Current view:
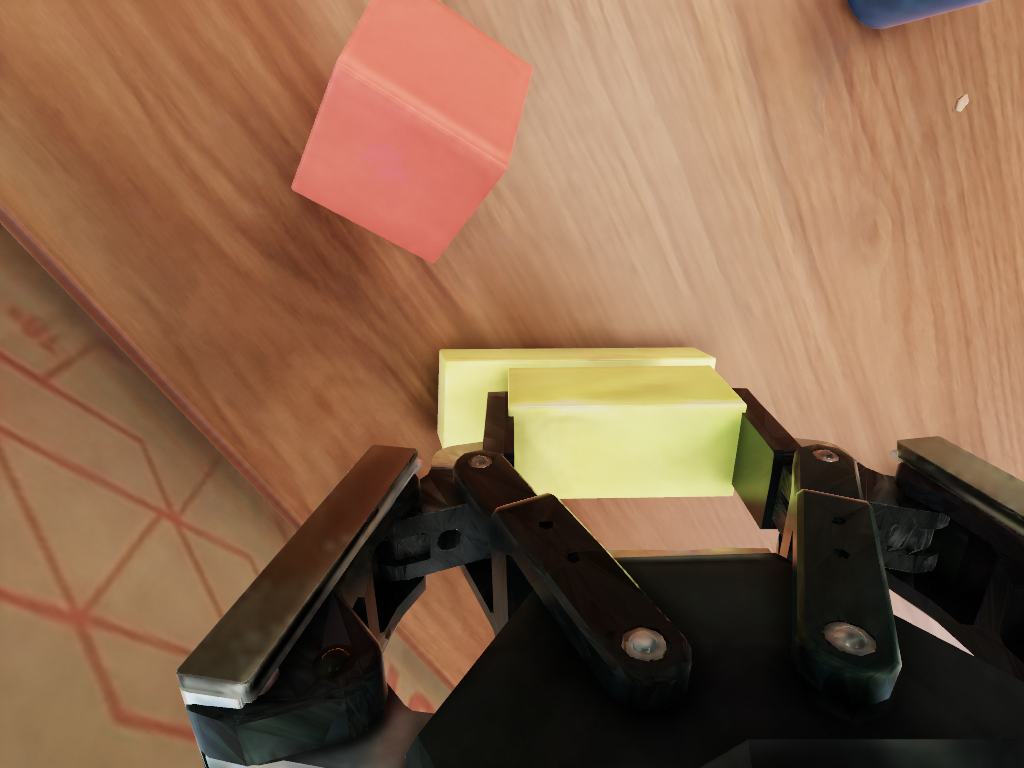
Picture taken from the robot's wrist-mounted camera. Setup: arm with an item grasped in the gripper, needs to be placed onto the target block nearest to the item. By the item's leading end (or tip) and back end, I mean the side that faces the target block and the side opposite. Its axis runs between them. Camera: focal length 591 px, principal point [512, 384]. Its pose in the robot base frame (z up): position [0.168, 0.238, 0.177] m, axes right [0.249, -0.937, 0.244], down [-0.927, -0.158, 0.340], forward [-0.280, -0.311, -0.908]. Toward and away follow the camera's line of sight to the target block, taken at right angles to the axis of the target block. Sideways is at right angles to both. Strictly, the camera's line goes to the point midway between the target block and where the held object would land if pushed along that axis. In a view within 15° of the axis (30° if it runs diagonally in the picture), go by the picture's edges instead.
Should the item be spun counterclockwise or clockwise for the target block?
Clockwise

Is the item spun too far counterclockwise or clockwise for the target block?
Counterclockwise

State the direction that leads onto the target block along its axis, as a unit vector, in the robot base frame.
[0.00, 0.00, -1.00]

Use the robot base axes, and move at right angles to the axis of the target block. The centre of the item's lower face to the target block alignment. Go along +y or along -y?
+y

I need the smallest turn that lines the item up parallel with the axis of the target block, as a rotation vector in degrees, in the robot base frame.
[13, 6, 0]

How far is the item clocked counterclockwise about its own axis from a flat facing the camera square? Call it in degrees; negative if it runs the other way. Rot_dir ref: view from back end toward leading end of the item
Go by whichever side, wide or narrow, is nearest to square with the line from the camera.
-20

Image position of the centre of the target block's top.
[584, 403]

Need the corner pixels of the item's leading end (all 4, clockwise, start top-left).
[508, 367], [711, 364], [700, 446], [509, 449]

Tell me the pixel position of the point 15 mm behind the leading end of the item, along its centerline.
[615, 430]

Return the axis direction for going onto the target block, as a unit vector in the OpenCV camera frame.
[-0.24, -0.34, 0.91]

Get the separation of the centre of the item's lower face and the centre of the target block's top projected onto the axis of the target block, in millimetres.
9

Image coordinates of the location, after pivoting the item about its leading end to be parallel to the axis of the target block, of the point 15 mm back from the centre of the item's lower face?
[628, 427]
